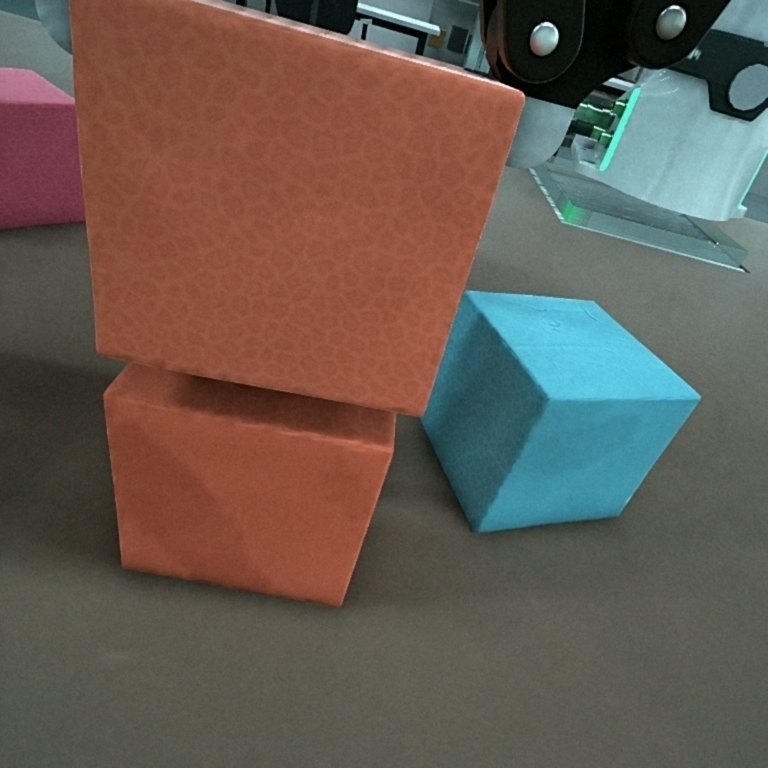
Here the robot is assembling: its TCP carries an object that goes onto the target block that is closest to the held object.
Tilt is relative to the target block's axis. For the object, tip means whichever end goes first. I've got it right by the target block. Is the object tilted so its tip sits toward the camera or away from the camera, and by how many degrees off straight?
Tip toward the camera, 3°
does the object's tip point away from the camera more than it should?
no
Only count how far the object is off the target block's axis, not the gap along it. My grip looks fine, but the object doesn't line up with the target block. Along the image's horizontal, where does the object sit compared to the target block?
To the left of it.
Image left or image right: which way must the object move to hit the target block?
Image right
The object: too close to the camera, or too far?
Too close
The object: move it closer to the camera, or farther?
Farther
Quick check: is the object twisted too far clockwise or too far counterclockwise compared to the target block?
counterclockwise
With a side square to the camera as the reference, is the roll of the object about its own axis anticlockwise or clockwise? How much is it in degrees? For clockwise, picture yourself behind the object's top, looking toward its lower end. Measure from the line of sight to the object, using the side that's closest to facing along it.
3° clockwise
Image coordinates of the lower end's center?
(284, 320)
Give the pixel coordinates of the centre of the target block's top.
(285, 342)
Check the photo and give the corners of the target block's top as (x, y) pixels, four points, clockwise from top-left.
(207, 262), (405, 311), (395, 455), (102, 390)
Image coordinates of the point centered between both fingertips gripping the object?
(296, 242)
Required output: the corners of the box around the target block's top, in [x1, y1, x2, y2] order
[102, 262, 405, 455]
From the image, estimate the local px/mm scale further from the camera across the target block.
2.2
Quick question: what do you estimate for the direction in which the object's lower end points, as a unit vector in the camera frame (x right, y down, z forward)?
[-0.23, 0.82, 0.53]
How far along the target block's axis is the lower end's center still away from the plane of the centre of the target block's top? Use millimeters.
9.3 mm
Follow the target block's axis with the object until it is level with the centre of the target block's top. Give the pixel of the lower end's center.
(280, 353)
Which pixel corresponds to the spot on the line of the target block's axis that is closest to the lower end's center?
(290, 310)
